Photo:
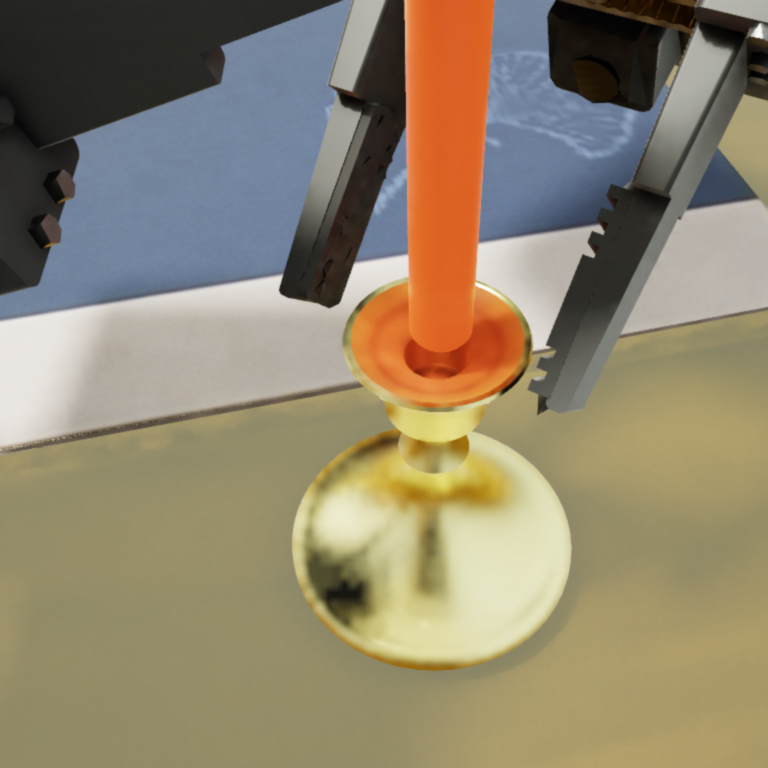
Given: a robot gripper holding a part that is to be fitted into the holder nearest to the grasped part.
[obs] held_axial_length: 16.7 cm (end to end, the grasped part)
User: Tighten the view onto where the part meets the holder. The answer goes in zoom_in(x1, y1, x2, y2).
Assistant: zoom_in(280, 120, 640, 480)
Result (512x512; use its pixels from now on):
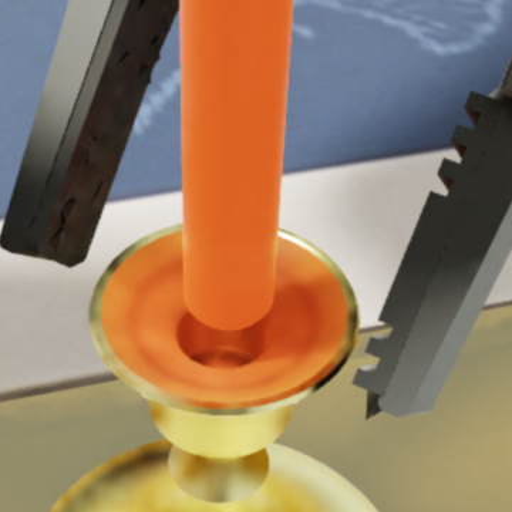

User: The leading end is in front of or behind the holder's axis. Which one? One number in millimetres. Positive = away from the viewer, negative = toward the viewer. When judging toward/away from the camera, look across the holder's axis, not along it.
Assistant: 0.2

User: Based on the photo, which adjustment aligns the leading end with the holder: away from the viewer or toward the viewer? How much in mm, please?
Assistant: toward, 0.2 mm

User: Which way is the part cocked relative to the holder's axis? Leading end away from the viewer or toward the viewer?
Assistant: away
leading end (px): (228, 298)
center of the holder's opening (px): (223, 307)
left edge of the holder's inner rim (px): (105, 303)
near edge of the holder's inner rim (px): (220, 397)
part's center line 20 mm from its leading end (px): (231, 189)
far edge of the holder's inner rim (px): (226, 227)
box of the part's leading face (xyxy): [183, 264, 273, 334]
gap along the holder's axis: 1.4 mm
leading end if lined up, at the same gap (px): (223, 299)
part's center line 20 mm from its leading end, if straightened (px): (233, 178)
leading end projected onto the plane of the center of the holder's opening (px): (228, 306)
